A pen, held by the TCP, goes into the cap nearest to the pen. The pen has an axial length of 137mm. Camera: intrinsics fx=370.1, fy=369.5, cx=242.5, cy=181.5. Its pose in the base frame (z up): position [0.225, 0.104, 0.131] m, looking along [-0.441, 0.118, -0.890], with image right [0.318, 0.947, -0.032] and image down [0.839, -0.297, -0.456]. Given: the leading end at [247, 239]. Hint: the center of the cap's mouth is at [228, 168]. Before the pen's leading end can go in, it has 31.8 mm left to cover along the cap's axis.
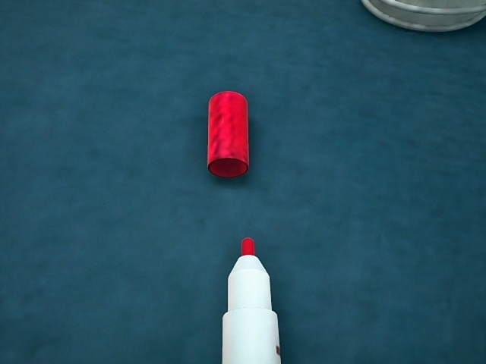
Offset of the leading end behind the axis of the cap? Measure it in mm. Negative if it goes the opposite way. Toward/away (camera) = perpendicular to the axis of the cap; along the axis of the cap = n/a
-12.2
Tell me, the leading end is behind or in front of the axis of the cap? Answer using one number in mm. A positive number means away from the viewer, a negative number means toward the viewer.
-12.2
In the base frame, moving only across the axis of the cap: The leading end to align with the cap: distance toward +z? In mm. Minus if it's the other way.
-11.9
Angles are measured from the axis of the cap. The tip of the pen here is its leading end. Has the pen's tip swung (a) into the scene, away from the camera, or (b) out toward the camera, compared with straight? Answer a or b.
a
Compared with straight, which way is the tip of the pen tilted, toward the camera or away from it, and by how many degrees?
Away from the camera, 13.2°
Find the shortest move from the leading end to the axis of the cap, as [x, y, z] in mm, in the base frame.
[-2.1, -6.4, -11.9]
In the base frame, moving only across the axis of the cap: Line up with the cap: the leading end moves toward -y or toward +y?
-y
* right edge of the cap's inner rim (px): [246, 168]
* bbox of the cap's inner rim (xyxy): [210, 159, 246, 176]
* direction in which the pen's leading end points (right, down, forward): [-0.02, -0.77, 0.64]
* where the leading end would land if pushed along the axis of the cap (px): [245, 151]
